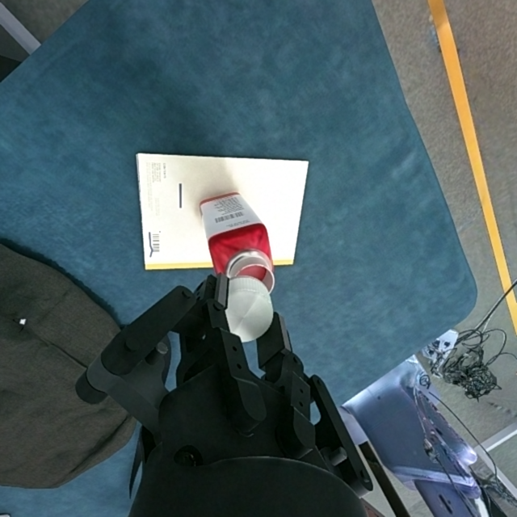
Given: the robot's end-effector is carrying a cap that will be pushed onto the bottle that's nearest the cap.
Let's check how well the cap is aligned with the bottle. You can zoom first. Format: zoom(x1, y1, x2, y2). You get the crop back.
zoom(170, 220, 300, 350)
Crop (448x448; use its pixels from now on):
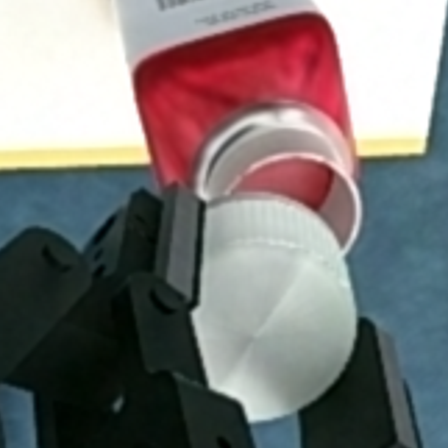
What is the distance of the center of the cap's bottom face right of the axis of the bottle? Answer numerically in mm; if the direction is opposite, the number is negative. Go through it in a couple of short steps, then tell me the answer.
Leading end at (246,283), bottle at (289,221)
Gap along the axis ≈ 24.6 mm
Pushed straight on, it lands at (227,223)
Its miss has a component of 58.2 px left
Scale that way ≈ 4.43 px/mm
Offset = 58.2 / 4.43 = 13.1 mm
Answer: -13.1
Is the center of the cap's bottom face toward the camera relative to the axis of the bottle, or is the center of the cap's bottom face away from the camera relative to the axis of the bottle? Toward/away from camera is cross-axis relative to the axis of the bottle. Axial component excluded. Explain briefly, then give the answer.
Leading end at (246,283), bottle at (289,221)
Gap along the axis ≈ 24.6 mm
Pushed straight on, it lands at (227,223)
Its miss has a component of 20.3 px toward the camera
Scale that way ≈ 3.78 px/mm
Offset = 20.3 / 3.78 = 5.4 mm
Answer: Toward
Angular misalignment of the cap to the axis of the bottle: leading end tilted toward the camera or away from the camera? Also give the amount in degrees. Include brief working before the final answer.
If it were straight, the cap would be seen about 34° from end-on
It's seen about 30° from end-on
Its tail end leans 34 - 30 = 4° toward the camera, so its leading end points away from the camera
Answer: Away, 4°
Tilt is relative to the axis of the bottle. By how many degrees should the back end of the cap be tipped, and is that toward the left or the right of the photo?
4°, toward the right.
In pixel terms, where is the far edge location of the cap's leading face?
(277,362)
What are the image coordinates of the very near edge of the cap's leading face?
(213,197)
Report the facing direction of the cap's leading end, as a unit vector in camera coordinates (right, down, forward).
[-0.13, -0.37, 0.92]
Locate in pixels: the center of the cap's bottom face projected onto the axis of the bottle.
(314,280)
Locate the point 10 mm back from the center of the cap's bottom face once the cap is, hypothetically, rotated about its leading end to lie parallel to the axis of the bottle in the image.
(255,310)
